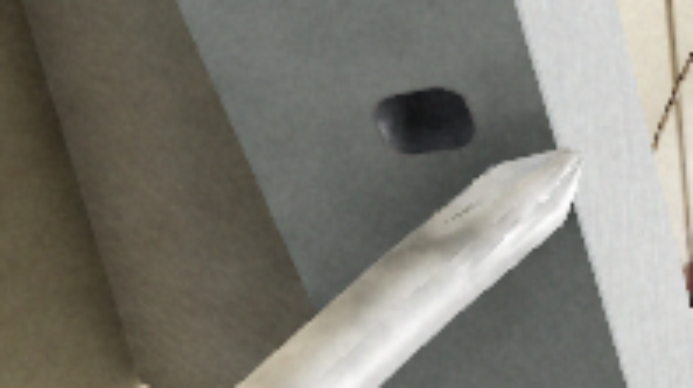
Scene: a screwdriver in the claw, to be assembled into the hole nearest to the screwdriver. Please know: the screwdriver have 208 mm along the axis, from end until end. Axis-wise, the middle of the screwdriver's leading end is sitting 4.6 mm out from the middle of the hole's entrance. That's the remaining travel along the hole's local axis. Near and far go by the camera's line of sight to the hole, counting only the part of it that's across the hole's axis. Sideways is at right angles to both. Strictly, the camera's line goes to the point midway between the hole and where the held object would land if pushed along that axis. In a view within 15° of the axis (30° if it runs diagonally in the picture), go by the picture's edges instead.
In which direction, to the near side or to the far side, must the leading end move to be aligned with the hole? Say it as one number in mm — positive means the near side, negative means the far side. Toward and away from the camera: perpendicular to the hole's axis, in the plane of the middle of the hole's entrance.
-2
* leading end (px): (573, 154)
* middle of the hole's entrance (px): (424, 122)
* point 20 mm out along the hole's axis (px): (382, 323)
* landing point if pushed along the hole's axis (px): (579, 108)
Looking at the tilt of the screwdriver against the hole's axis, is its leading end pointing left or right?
right
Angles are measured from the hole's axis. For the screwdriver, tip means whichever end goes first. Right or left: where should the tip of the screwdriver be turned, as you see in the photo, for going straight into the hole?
left
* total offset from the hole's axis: 9 mm
